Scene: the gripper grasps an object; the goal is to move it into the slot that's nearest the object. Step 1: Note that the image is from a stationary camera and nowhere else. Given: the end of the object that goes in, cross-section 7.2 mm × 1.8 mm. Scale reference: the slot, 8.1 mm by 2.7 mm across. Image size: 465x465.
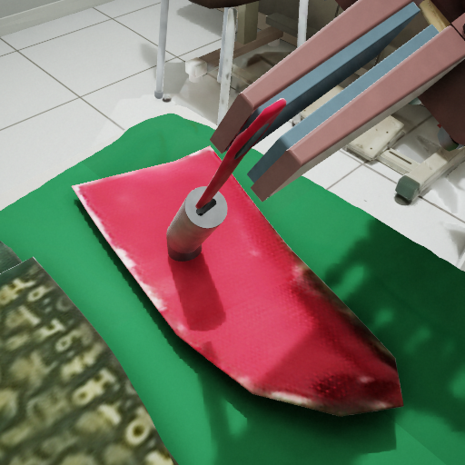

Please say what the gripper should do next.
Move the object 3.6 mm right and 2.3 mm up in the image. Then guide it straight in.
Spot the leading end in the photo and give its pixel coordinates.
(202, 203)
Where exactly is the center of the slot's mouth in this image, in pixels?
(206, 207)
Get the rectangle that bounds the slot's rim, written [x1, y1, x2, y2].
[195, 198, 216, 215]
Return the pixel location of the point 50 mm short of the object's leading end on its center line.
(249, 138)
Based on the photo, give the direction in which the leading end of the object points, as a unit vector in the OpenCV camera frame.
[-0.26, 0.23, 0.94]
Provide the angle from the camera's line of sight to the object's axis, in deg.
20°
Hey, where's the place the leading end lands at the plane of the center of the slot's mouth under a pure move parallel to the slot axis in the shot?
(195, 213)
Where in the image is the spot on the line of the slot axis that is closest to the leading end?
(213, 197)
